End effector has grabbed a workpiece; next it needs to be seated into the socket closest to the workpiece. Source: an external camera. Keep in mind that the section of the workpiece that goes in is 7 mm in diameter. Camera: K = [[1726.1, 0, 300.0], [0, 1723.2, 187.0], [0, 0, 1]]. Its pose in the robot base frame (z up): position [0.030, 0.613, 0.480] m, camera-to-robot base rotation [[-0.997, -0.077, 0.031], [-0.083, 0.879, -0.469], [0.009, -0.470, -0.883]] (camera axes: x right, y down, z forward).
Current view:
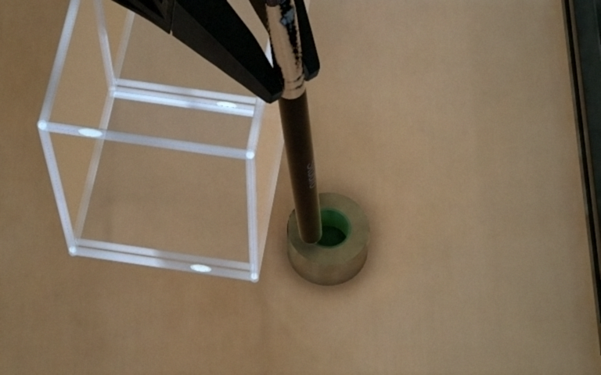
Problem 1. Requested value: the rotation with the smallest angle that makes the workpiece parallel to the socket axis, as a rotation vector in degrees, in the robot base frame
[-1, -5, 0]

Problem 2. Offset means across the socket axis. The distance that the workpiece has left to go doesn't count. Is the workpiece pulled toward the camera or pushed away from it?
pulled

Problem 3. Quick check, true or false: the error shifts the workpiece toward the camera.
True

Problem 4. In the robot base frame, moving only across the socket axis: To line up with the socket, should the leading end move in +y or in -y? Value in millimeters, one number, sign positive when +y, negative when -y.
-4.0

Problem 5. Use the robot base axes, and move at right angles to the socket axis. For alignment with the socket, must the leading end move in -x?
Yes

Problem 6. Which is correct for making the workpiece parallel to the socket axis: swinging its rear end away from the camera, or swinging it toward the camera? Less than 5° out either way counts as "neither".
neither

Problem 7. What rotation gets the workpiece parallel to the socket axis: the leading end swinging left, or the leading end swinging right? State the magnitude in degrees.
Left, 5°

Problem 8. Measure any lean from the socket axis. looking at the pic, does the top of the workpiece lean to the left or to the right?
left

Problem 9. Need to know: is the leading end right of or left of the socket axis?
Left

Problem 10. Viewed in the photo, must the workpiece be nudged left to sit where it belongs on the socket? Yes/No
No

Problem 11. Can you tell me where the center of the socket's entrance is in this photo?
(328, 228)

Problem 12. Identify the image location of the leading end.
(311, 236)

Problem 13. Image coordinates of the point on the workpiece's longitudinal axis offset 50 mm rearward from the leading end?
(299, 151)

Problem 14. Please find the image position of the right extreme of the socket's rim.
(348, 229)

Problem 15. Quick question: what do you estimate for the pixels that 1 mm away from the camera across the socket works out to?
3.0

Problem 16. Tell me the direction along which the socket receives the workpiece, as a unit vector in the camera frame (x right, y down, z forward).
[-0.01, 0.47, 0.88]

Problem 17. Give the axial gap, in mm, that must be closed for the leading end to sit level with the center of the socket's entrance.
1.7 mm

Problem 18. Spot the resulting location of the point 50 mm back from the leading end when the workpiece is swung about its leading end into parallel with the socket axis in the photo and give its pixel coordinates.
(313, 155)

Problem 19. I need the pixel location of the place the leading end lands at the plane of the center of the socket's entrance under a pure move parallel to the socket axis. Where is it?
(311, 238)
